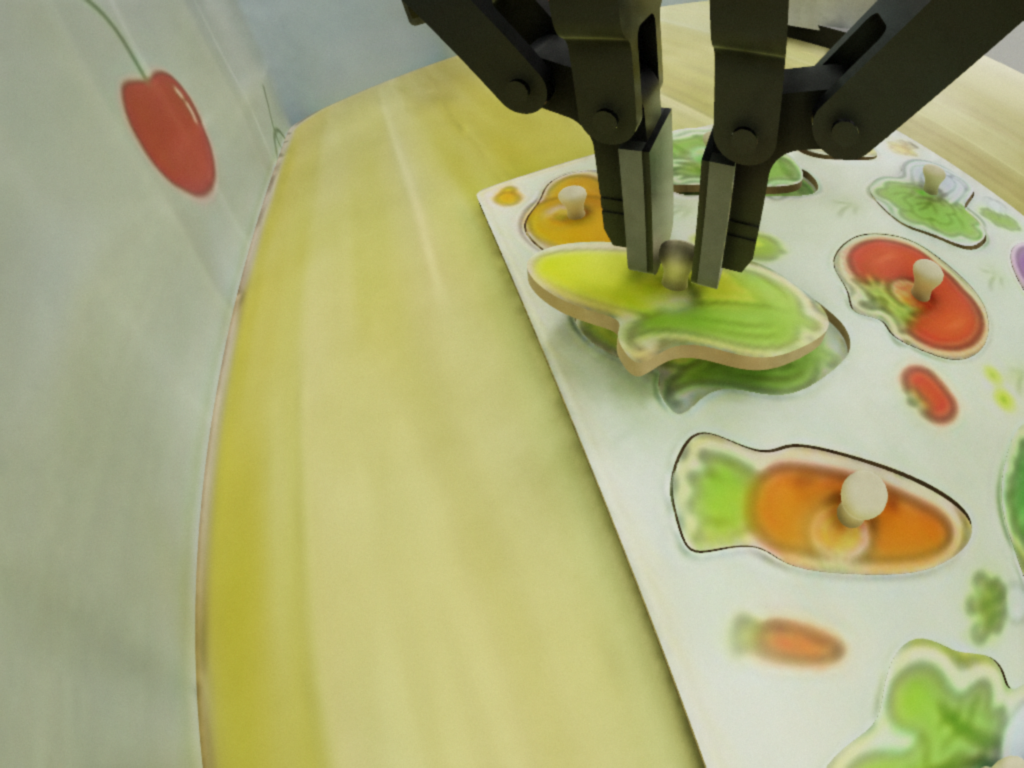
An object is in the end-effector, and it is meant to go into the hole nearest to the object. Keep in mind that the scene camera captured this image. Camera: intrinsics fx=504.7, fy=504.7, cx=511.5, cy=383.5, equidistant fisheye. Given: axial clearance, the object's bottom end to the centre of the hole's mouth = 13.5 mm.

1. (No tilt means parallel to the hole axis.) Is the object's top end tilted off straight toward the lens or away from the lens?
Away from the lens, 8 degrees.

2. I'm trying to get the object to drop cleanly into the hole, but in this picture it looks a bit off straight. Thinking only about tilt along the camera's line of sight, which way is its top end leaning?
Away from the camera

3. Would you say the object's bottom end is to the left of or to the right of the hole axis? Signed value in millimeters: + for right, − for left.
-10.0

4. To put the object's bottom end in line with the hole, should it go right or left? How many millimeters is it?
Right, 10.0 mm

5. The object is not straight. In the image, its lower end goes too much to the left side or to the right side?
left

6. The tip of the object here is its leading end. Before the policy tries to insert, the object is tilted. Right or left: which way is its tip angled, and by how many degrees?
Left, 8 degrees

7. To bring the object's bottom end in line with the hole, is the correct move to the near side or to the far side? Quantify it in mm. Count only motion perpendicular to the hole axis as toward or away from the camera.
Far side, 4.8 mm

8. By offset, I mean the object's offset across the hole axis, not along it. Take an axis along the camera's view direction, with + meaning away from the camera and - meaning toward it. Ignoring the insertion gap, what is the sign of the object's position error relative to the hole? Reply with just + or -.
-

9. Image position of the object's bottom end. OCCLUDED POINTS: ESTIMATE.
[678, 302]

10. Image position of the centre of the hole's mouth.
[713, 328]

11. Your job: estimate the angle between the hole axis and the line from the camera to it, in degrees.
45°

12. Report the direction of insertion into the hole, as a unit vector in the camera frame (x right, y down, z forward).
[0.24, 0.63, 0.74]

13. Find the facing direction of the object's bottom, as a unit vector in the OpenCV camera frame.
[0.07, 0.71, 0.70]

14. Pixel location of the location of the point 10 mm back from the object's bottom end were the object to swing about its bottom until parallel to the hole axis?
[677, 273]

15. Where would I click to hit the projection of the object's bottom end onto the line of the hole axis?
[715, 292]

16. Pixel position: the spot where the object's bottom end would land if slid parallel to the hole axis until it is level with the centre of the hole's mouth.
[678, 338]

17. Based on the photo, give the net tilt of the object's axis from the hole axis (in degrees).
11°
